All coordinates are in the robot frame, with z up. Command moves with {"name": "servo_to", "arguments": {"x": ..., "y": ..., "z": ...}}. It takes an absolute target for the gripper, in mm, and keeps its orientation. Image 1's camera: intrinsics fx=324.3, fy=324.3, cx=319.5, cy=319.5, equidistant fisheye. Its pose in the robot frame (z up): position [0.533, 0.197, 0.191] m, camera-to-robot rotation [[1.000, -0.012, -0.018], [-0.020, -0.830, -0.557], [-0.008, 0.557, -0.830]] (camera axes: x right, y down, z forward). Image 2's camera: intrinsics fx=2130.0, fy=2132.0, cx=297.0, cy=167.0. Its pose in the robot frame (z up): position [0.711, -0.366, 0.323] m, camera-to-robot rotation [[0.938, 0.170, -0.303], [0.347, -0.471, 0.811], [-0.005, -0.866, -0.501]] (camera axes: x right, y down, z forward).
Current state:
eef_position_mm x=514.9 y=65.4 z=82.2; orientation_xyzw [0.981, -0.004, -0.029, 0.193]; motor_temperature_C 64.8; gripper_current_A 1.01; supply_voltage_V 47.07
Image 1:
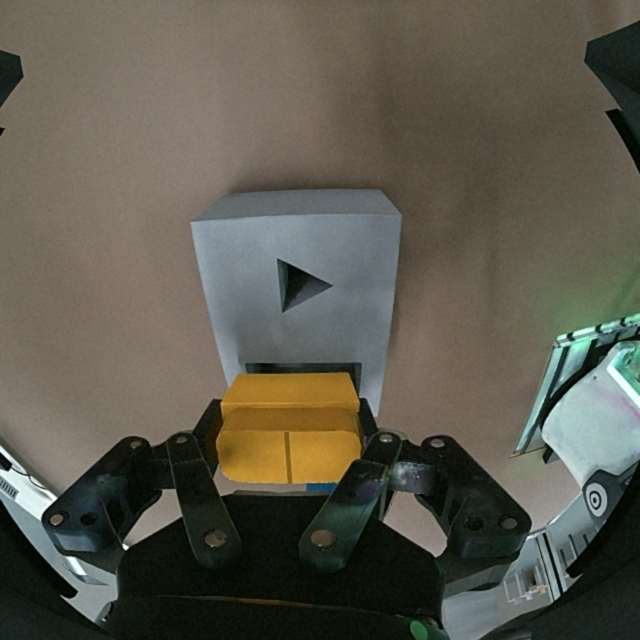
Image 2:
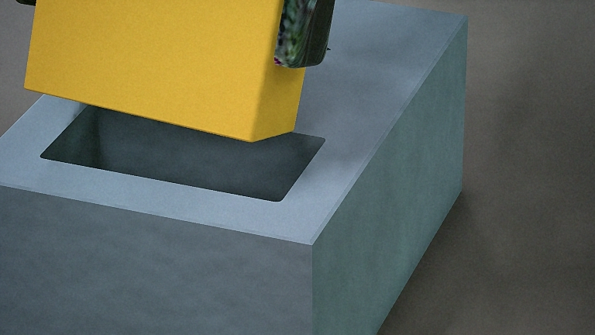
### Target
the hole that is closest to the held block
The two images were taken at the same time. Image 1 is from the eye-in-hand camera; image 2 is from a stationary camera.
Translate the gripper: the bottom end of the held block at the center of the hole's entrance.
{"name": "servo_to", "arguments": {"x": 520.5, "y": 66.6, "z": 71.8}}
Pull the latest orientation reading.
[0.981, -0.004, -0.029, 0.193]
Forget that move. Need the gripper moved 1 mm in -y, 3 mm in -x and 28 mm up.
{"name": "servo_to", "arguments": {"x": 511.9, "y": 64.4, "z": 110.2}}
